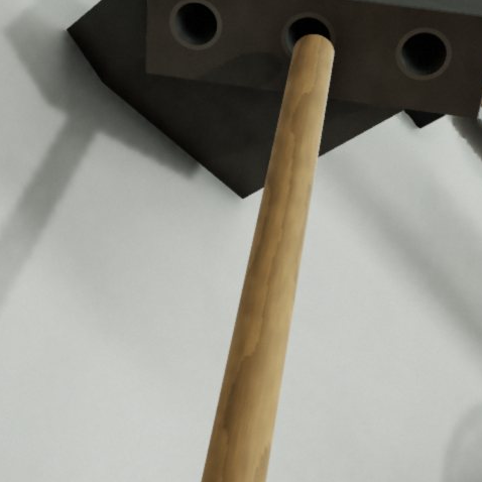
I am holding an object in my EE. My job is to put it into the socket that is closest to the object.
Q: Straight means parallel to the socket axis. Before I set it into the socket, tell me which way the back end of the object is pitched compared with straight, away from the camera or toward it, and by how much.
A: Away from the camera by 9°

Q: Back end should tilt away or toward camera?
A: toward

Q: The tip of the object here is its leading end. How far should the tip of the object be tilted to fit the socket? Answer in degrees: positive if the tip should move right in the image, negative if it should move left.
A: +3°

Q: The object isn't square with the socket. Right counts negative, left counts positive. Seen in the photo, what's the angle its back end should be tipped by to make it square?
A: 3°

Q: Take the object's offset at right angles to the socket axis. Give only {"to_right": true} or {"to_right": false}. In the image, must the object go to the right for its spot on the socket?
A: {"to_right": false}

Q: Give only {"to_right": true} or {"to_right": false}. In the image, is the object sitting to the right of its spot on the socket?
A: {"to_right": true}
